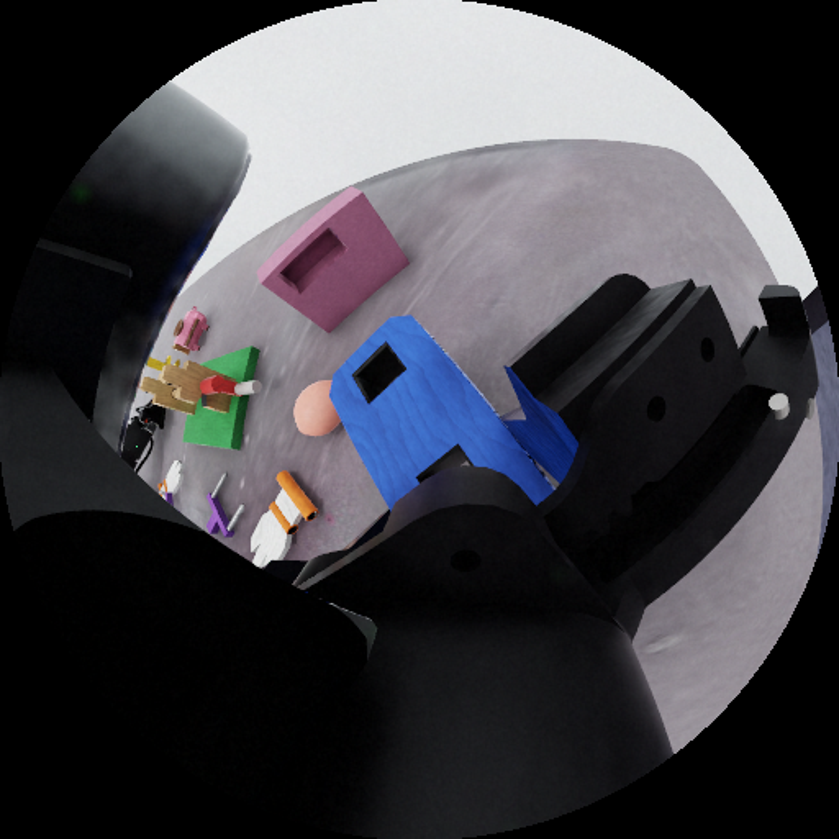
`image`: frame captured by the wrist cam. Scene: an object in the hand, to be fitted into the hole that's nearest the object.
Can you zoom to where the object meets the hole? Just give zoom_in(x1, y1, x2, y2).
zoom_in(160, 190, 600, 630)
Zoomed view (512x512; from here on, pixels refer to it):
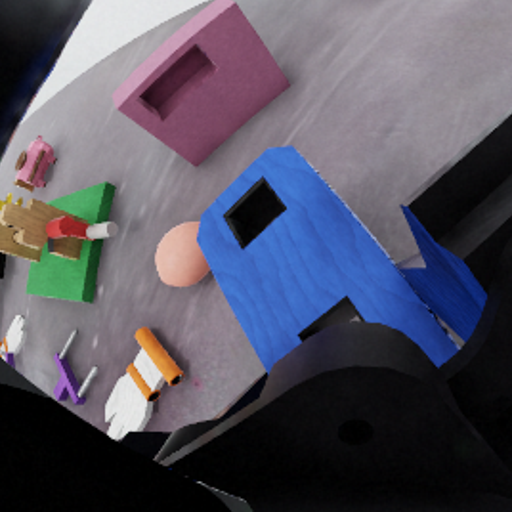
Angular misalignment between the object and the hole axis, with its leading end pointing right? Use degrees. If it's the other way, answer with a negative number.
1
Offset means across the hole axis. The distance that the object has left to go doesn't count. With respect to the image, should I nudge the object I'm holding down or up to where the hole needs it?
down
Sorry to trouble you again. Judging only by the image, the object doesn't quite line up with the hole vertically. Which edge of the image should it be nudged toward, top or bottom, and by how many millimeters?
Bottom, 7.5 mm
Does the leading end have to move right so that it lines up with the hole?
Yes
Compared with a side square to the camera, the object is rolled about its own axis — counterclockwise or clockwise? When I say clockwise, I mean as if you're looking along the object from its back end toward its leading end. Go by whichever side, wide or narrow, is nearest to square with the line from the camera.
Counterclockwise
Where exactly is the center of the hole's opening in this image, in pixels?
(178, 83)
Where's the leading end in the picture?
(251, 193)
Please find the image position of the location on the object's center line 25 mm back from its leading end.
(278, 232)
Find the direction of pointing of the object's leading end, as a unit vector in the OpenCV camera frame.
[-0.52, -0.75, 0.40]
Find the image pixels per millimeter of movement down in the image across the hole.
1.1
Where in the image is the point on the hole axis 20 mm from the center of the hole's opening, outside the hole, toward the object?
(186, 93)
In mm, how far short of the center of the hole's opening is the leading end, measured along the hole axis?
Can't tell exactly at this size: probably 127 to 154 mm. A closer look would settle it.
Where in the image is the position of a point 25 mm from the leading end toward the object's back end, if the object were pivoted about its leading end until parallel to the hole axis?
(279, 232)
